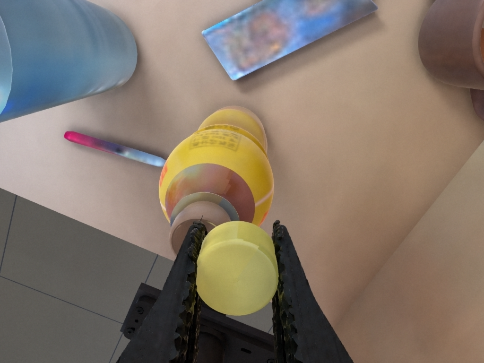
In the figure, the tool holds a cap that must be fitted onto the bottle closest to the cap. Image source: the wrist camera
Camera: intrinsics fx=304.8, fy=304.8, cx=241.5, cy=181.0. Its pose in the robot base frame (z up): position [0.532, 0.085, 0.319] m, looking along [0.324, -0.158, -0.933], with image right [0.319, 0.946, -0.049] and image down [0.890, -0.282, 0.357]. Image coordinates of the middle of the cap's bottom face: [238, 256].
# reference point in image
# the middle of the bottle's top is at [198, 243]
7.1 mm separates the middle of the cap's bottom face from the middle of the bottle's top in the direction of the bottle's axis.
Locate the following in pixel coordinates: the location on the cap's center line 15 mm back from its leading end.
[236, 277]
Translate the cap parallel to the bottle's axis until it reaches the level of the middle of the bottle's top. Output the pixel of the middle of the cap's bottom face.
[239, 246]
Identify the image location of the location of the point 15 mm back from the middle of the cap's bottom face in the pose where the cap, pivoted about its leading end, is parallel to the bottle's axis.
[235, 281]
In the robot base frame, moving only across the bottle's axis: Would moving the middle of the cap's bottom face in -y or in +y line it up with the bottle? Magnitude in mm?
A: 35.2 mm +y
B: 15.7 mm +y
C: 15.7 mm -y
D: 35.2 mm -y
C
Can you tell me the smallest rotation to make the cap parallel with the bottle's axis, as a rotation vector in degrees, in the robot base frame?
[3, 6, 0]
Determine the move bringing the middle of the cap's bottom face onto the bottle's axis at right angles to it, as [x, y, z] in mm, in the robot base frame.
[-6.3, -15.7, 0.0]
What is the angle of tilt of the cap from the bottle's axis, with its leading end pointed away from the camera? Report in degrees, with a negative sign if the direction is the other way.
7
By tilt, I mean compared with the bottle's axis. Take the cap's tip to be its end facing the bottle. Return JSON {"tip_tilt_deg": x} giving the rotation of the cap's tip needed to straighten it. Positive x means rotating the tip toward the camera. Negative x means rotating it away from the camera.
{"tip_tilt_deg": 7}
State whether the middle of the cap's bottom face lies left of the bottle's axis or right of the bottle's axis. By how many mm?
Right, 16.7 mm
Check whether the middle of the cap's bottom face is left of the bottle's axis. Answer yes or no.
No
